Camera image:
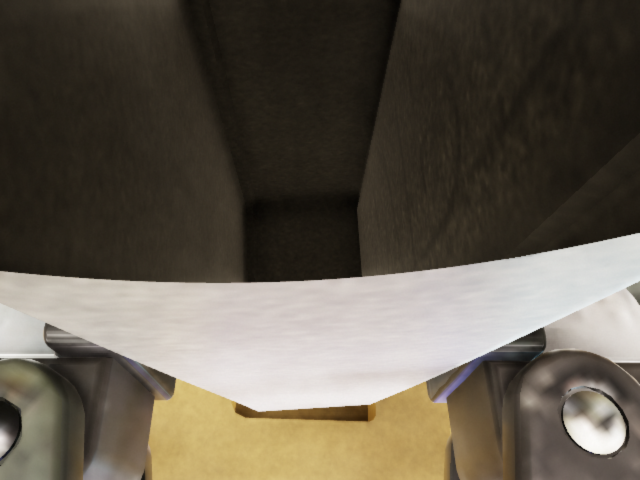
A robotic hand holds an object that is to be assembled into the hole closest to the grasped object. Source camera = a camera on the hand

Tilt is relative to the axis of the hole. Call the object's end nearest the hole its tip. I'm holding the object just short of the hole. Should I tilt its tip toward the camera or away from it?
Toward the camera.
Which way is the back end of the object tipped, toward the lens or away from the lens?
Toward the lens
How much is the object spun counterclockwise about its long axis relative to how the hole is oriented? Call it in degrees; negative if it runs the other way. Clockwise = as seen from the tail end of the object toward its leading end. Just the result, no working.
5
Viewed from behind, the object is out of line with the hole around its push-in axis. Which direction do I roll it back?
Clockwise
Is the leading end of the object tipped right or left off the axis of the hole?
right
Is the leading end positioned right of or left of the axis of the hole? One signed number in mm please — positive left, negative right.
0.3
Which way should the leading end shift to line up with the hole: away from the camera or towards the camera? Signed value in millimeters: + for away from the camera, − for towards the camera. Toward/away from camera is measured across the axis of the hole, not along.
0.5
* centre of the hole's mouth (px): [307, 304]
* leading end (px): [307, 297]
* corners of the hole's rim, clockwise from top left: [248, 209], [371, 215], [379, 421], [227, 417]
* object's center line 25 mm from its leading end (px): [305, 265]
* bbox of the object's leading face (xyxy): [246, 202, 377, 408]
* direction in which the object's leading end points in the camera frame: [-0.01, 0.36, 0.93]
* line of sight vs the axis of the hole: 23 degrees
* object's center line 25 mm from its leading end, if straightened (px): [313, 247]
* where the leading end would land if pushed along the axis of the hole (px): [306, 306]
